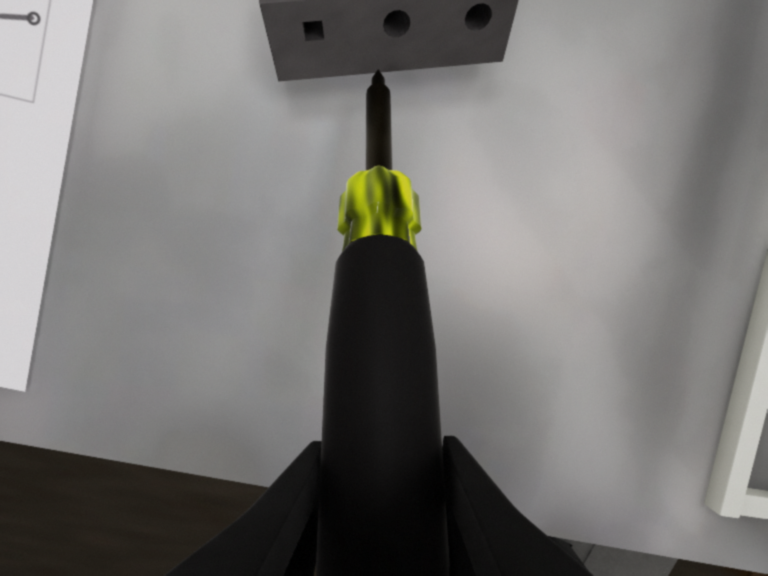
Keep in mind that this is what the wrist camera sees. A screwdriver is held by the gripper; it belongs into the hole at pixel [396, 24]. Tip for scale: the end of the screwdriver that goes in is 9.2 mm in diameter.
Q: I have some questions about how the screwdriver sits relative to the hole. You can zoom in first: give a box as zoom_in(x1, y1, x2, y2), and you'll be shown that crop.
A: zoom_in(290, 0, 470, 180)
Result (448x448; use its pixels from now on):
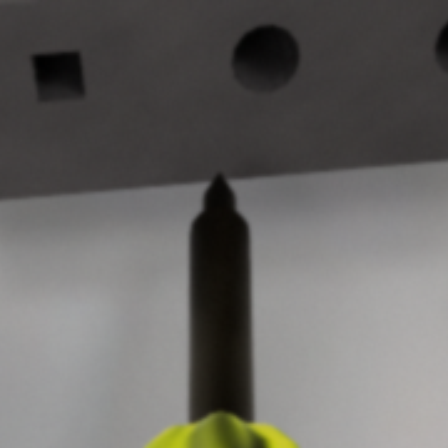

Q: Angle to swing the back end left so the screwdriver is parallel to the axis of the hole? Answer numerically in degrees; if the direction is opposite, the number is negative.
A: -6

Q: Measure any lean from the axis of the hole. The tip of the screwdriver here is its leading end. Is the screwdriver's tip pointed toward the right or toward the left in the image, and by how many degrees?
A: Toward the right, 6°

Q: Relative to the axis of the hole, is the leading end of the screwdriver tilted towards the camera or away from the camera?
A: away

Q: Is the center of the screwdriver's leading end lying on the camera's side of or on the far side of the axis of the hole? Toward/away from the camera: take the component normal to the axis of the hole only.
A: far side

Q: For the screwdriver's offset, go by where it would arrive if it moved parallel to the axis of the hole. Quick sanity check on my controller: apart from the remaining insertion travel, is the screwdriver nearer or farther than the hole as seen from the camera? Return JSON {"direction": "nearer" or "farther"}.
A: {"direction": "farther"}
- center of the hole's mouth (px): (265, 60)
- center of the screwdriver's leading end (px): (219, 171)
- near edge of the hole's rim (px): (259, 26)
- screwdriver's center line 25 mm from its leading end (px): (220, 278)
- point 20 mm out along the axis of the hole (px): (285, 143)
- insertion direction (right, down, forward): [-0.13, -0.88, 0.46]
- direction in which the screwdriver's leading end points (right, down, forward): [-0.01, -0.87, 0.49]
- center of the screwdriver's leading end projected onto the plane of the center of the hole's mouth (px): (210, 126)
